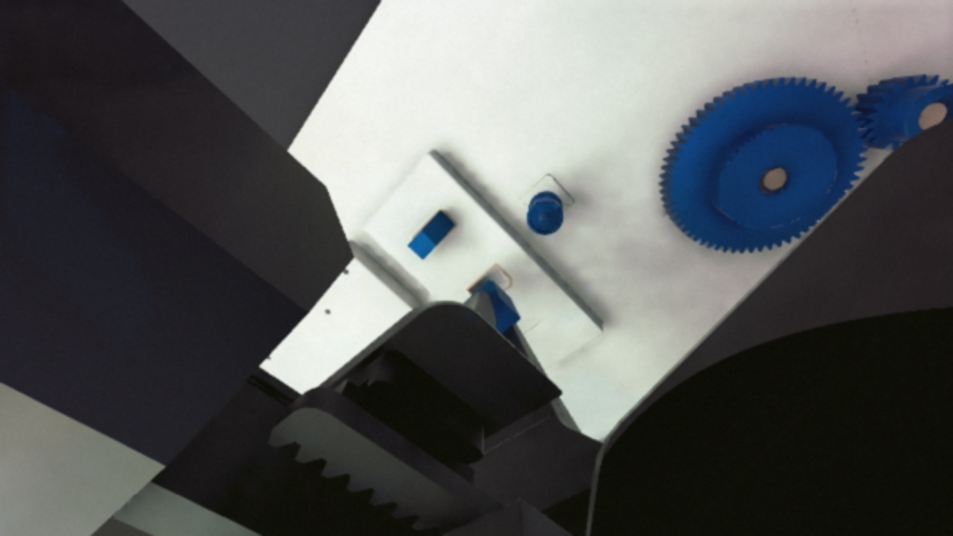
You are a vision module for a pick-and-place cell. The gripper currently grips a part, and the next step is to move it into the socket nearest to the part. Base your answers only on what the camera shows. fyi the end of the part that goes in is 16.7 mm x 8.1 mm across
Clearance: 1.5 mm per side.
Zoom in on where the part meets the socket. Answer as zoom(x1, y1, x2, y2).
zoom(400, 210, 550, 360)
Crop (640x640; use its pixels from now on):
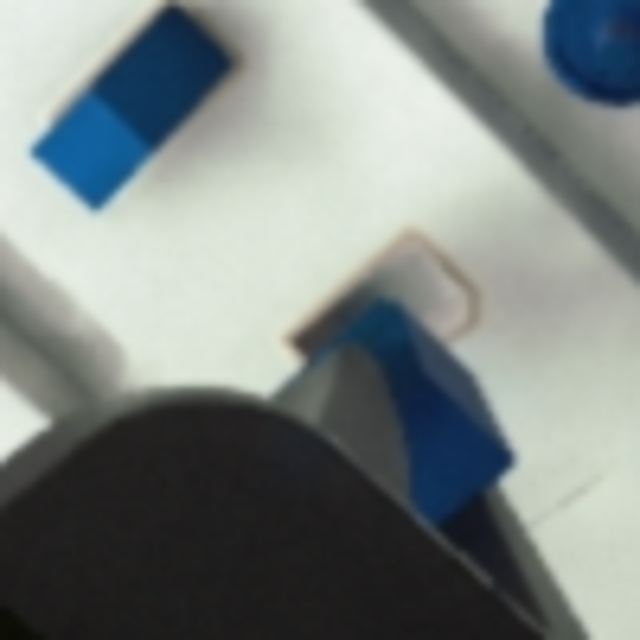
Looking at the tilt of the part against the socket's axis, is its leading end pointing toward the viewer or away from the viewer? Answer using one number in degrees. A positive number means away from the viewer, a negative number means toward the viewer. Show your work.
Leading end at (347, 373)
10 mm back along its center line: (359, 416)
If it were straight, that would be at (330, 424)
The difference has a component of 13.7 px toward the viewer
At about 8.68 px/mm, that's 13.7 / 8.68 = 1.6 mm
Its rear end leans asin(1.6 / 10) = 9° that way, so its leading end points away from the viewer
Final answer: 9
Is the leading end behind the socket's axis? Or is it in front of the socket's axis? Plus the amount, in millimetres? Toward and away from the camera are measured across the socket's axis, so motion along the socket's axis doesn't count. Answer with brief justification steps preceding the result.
Leading end at (347, 373), socket at (385, 326)
Gap along the axis ≈ 14.0 mm
Pushed straight in, it lands at (368, 311)
Its miss has a component of 9.1 px toward the viewer
Scale that way ≈ 7.82 px/mm
Offset = 9.1 / 7.82 = 1.2 mm
Final answer: in front, 1.2 mm
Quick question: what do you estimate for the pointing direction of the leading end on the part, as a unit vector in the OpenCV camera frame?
[-0.10, -0.34, 0.93]
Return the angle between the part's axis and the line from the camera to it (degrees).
26 degrees
